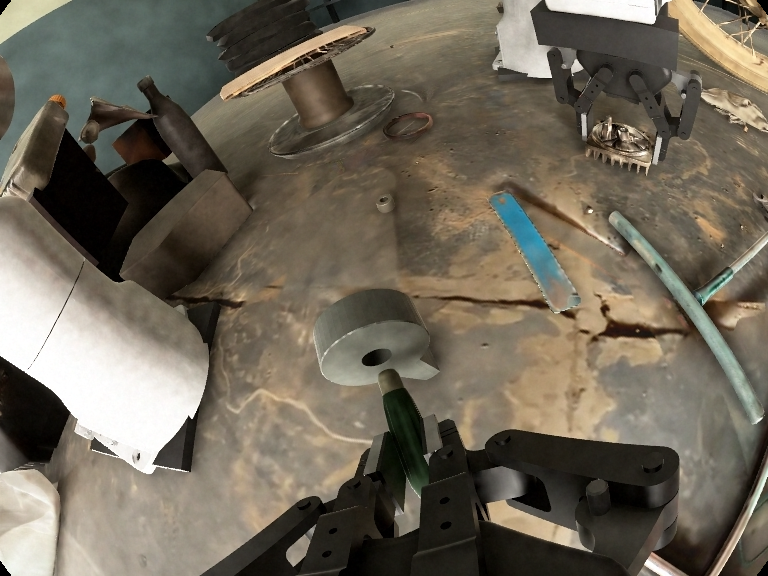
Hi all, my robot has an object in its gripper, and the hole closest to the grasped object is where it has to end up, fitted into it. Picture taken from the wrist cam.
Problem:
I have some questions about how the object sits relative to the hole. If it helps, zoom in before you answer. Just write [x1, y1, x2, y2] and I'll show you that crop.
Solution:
[310, 310, 460, 460]
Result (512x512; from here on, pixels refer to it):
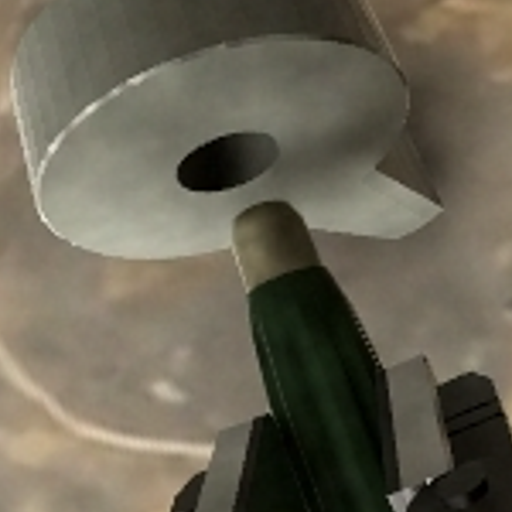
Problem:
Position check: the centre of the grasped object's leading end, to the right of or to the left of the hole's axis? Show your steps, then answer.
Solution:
Leading end at [258, 207], hole at [228, 163]
Gap along the axis ≈ 7.6 mm
Pushed straight in, it lands at [243, 164]
Its miss has a component of 13.8 px to the right
Scale that way ≈ 6.76 px/mm
Offset = 13.8 / 6.76 = 2.0 mm
So: right
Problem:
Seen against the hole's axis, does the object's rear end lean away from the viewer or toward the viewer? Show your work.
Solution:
Leading end at [258, 207]
30 mm back along its center line: [330, 398]
If it were straight, that would be at [327, 392]
The difference has a component of 7.8 px away from the viewer
At about 2.04 px/mm, that's 7.8 / 2.04 = 3.8 mm
Its rear end leans asin(3.8 / 30) = 7° that way, so its leading end points toward the viewer
So: away
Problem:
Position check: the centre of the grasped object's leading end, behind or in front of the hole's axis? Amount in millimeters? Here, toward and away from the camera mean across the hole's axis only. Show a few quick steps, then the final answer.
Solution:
Leading end at [258, 207], hole at [228, 163]
Gap along the axis ≈ 7.6 mm
Pushed straight in, it lands at [243, 164]
Its miss has a component of 6.5 px away from the viewer
Scale that way ≈ 3.29 px/mm
Offset = 6.5 / 3.29 = 2.0 mm
So: behind, 2.0 mm
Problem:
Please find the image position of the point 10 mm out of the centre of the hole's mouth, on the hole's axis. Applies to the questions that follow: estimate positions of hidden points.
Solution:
[248, 220]
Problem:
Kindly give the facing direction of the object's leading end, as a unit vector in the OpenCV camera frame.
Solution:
[-0.32, -0.77, 0.55]
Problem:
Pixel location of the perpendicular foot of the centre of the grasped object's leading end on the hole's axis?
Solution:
[243, 206]
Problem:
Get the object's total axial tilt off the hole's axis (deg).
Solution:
7 degrees
